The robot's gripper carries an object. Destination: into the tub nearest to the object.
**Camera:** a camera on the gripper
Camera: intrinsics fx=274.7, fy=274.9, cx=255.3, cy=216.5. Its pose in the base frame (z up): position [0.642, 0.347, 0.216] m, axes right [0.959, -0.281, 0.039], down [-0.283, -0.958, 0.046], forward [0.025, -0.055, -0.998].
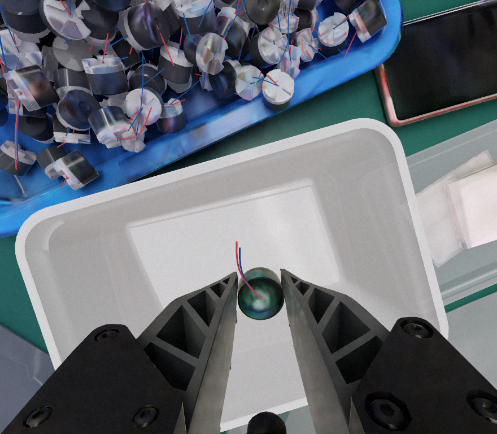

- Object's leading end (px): (259, 286)
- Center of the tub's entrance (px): (240, 286)
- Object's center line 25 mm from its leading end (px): (263, 318)
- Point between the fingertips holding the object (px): (260, 287)
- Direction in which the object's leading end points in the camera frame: [-0.04, -0.21, 0.98]
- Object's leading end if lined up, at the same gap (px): (239, 292)
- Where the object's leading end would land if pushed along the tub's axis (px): (258, 280)
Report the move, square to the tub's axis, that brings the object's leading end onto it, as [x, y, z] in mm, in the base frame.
[-9.4, 0.0, 0.0]
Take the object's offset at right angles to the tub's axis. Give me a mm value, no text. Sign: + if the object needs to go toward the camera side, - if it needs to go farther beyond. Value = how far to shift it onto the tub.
-2.1
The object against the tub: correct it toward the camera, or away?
away
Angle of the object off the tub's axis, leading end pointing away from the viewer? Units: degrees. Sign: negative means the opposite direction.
-9
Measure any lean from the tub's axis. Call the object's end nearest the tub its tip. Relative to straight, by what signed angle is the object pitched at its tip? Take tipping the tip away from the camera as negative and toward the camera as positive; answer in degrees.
+9°
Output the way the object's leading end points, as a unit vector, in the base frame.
[0.04, 0.16, -0.99]
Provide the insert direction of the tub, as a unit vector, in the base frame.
[0.00, 0.00, -1.00]
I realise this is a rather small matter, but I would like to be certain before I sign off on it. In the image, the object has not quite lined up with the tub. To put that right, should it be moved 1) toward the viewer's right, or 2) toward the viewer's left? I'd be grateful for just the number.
2
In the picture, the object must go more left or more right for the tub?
More left
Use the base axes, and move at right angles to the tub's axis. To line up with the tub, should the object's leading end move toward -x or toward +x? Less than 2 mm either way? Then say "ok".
-x
